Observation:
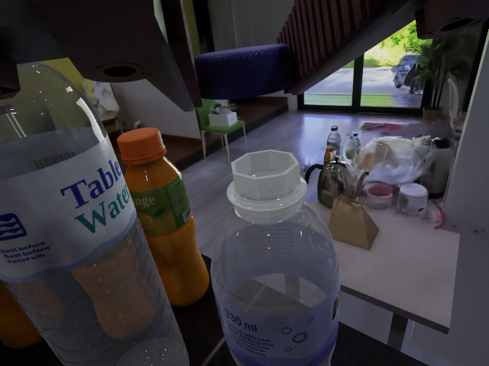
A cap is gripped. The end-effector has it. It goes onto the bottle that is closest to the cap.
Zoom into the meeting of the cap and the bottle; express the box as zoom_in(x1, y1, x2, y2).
zoom_in(150, 30, 380, 260)
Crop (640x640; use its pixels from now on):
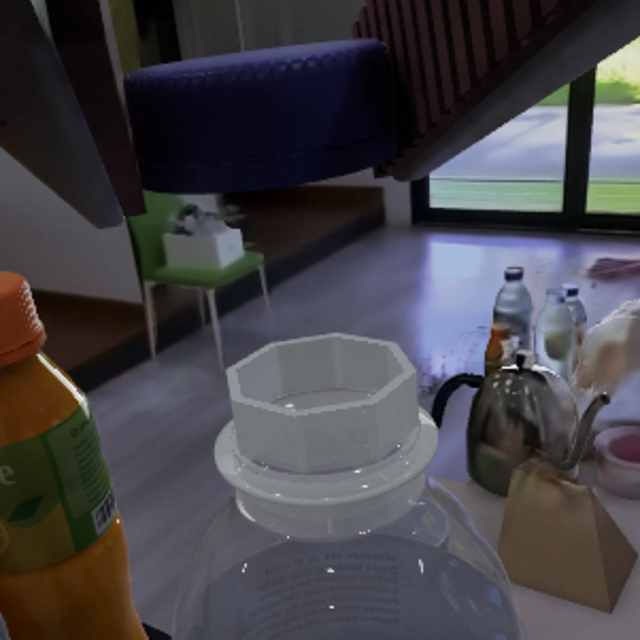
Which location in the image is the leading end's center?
(265, 164)
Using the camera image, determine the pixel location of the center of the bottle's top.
(317, 370)
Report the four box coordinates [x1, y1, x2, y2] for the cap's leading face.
[136, 139, 396, 194]
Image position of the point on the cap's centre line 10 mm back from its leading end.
(255, 74)
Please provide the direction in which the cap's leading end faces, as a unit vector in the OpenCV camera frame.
[0.12, 0.88, 0.46]
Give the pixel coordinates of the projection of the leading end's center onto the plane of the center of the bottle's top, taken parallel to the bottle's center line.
(288, 366)
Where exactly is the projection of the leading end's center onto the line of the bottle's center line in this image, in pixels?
(297, 163)
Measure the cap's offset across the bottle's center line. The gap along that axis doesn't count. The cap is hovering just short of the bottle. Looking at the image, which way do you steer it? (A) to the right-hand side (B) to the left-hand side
A
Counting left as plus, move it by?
-3.9 mm
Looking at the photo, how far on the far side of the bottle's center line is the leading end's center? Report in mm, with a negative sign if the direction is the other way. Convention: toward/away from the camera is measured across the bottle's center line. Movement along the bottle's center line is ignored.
+2.2
